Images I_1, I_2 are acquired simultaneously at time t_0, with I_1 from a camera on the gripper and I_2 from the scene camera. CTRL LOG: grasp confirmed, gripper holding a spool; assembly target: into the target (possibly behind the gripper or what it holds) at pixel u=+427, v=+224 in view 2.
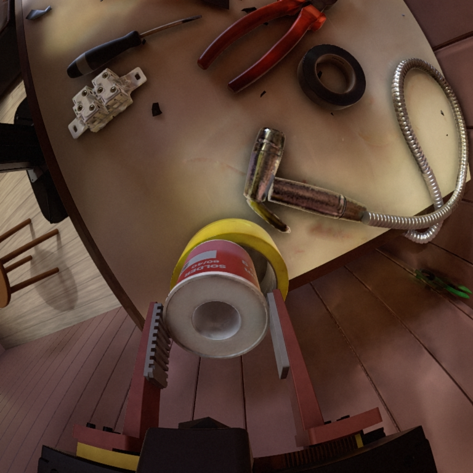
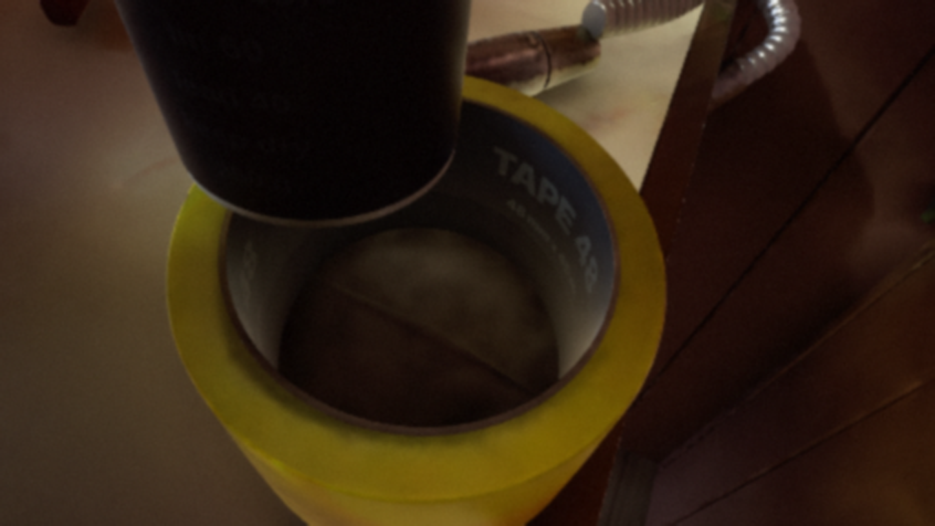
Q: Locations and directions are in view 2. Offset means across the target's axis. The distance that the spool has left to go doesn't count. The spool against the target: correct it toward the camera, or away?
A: toward the camera

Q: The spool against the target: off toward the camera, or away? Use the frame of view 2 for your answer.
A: away

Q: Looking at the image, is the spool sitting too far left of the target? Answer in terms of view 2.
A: Yes
